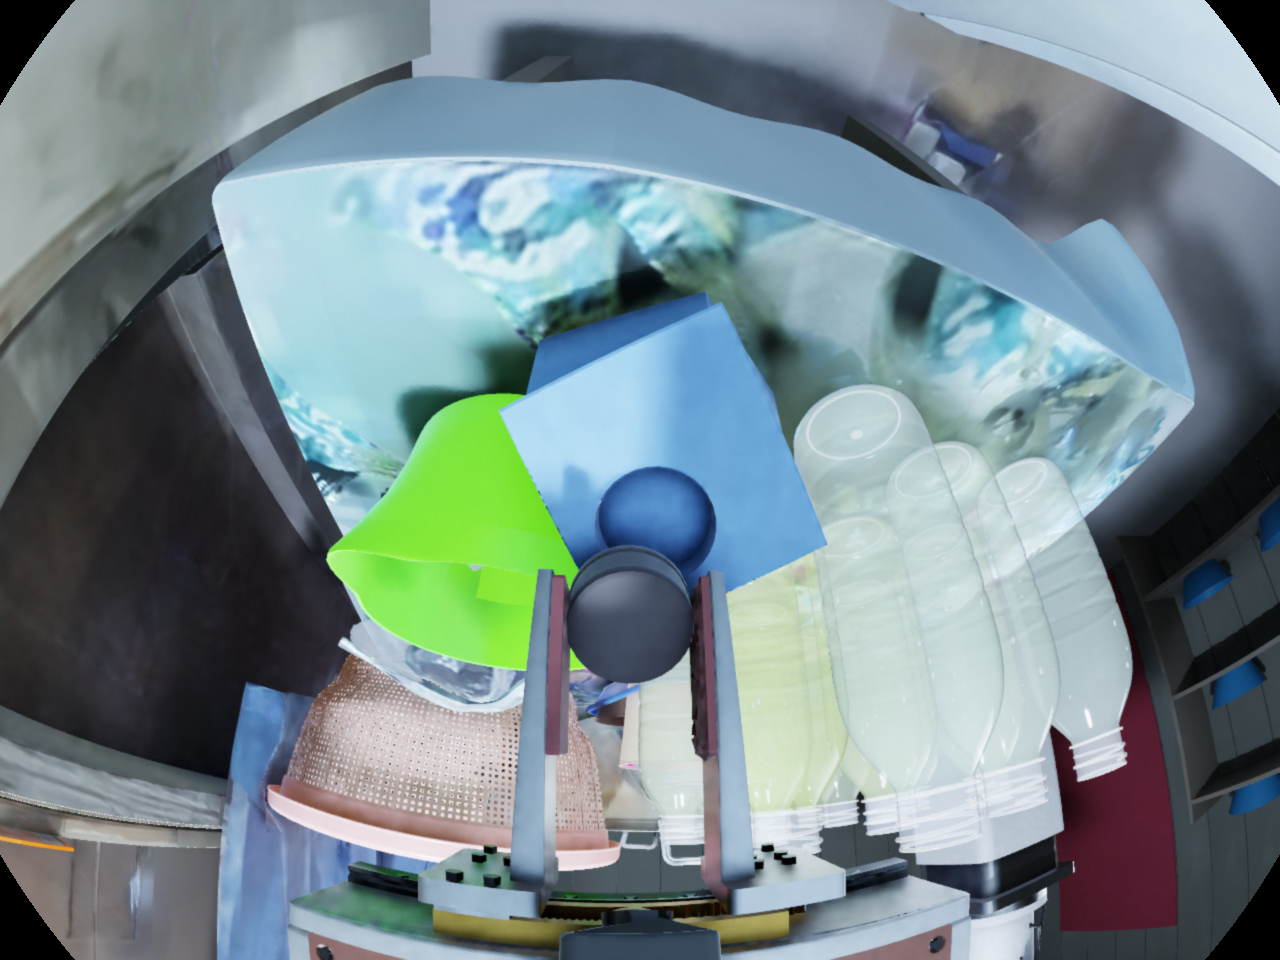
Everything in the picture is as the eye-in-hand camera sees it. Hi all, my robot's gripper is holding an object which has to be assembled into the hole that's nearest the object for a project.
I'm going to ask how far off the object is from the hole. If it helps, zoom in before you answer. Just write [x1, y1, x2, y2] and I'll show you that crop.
[460, 410, 810, 760]
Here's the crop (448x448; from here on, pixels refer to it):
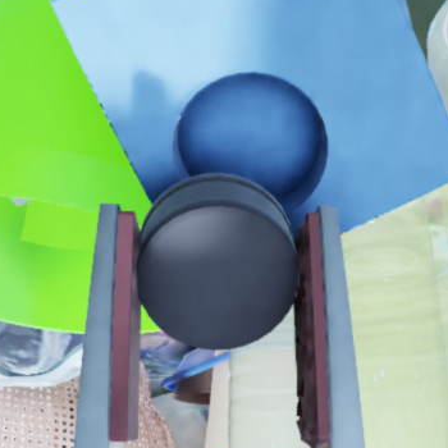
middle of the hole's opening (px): (250, 149)
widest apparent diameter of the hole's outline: 156 px
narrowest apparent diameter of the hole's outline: 150 px
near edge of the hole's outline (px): (253, 71)
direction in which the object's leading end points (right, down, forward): [-0.04, -0.14, 0.99]
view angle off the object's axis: 22 degrees
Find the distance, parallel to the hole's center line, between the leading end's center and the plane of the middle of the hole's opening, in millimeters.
Hard to tell when looking along the axis: about 0 to 11 mm. A look from the side would settle it.
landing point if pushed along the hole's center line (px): (216, 236)
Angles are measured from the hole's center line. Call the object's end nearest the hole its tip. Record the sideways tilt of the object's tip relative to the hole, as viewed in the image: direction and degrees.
Left, 3°
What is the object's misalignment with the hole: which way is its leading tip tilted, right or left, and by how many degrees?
Left, 3 degrees
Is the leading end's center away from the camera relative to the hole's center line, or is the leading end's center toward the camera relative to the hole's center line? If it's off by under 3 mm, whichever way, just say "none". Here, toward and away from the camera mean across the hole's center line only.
away
